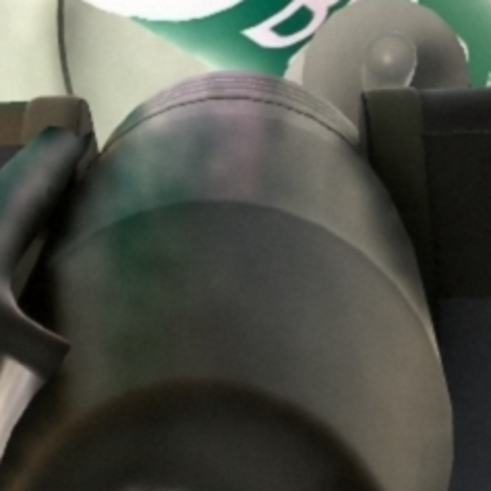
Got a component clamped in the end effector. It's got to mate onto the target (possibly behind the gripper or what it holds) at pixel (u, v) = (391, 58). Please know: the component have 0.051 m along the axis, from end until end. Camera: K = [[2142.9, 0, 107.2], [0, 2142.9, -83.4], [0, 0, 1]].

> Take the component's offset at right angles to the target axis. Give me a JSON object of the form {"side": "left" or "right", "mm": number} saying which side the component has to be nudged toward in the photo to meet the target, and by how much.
{"side": "right", "mm": 7.2}
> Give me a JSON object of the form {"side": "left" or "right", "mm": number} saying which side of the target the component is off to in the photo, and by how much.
{"side": "left", "mm": 7.2}
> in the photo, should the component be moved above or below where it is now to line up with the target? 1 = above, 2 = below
1
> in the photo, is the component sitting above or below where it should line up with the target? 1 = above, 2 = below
2
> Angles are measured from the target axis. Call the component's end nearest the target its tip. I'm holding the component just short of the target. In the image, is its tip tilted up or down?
Down
